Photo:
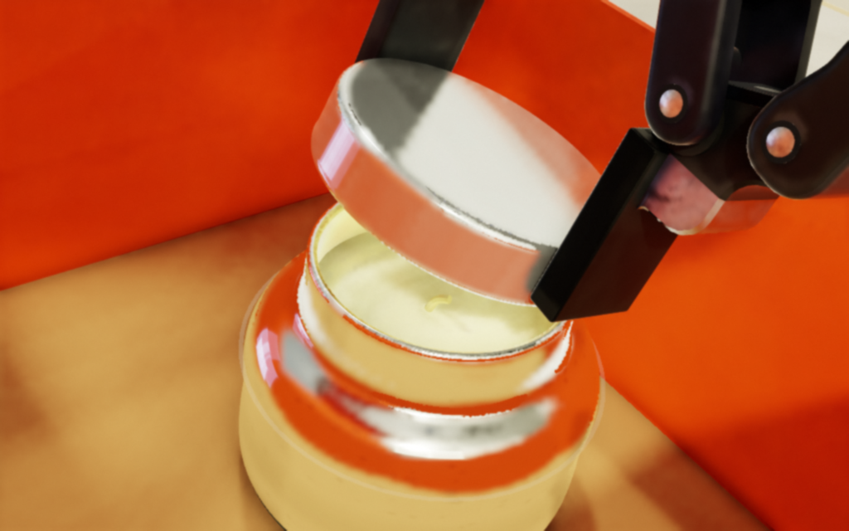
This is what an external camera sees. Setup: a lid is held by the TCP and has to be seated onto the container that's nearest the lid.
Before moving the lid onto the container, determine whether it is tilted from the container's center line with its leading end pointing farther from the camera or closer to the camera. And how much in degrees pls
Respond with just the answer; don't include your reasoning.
closer, 8°

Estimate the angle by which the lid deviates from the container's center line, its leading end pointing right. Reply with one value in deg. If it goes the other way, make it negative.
-17

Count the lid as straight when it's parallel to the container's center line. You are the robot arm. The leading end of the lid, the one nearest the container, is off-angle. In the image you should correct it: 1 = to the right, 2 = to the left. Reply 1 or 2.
1
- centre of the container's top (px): (445, 259)
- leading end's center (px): (455, 200)
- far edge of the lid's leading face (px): (464, 136)
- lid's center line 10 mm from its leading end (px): (478, 160)
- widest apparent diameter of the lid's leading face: 316 px
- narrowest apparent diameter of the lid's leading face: 139 px
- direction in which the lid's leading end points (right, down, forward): [-0.45, 0.74, 0.50]
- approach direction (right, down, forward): [-0.16, 0.77, 0.62]
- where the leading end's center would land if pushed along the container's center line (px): (442, 257)
